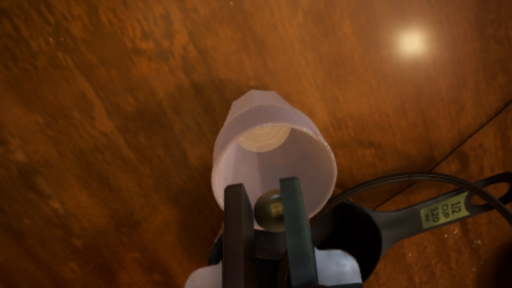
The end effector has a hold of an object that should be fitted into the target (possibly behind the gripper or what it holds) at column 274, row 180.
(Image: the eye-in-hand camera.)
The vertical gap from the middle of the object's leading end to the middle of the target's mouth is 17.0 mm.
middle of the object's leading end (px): [275, 205]
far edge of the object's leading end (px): [279, 221]
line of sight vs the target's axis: 32.2°
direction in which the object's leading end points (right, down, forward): [-0.12, -0.48, 0.87]
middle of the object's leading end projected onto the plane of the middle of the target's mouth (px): [269, 180]
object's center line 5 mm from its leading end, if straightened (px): [277, 213]
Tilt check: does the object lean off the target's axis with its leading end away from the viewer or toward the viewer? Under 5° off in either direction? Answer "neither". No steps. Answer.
neither
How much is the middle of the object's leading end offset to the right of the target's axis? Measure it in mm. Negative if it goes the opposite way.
-2.0
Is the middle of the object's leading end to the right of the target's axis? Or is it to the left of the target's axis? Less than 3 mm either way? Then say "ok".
ok
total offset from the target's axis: 2.0 mm
